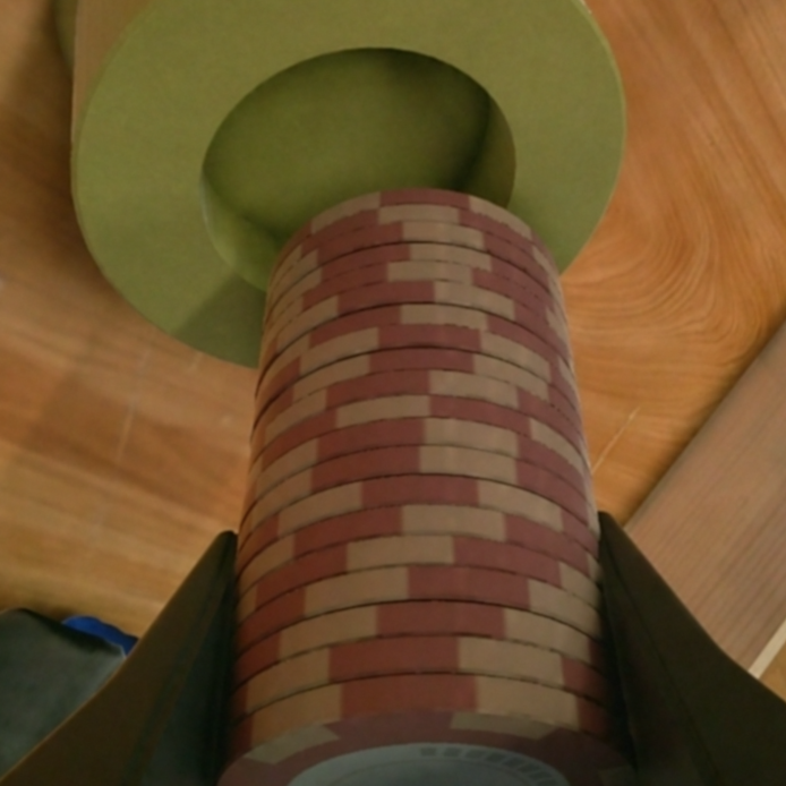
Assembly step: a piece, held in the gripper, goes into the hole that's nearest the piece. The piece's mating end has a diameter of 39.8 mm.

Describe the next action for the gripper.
Tilt the piece's tail end 10° right and 2° away from the camera, pivoting on its leading end. Move the piece 2.9 mm left and 15.1 mm toward the camera. Then push it straight in.
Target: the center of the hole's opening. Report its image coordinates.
(361, 192)
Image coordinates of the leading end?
(414, 303)
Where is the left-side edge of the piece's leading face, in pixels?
(273, 324)
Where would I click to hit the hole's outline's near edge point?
(322, 53)
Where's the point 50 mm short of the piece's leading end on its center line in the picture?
(422, 642)
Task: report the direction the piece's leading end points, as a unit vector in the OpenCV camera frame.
[-0.02, -0.74, 0.68]
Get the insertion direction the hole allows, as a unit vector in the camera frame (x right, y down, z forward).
[-0.20, -0.73, 0.66]
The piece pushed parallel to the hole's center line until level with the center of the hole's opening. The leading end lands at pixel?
(404, 269)
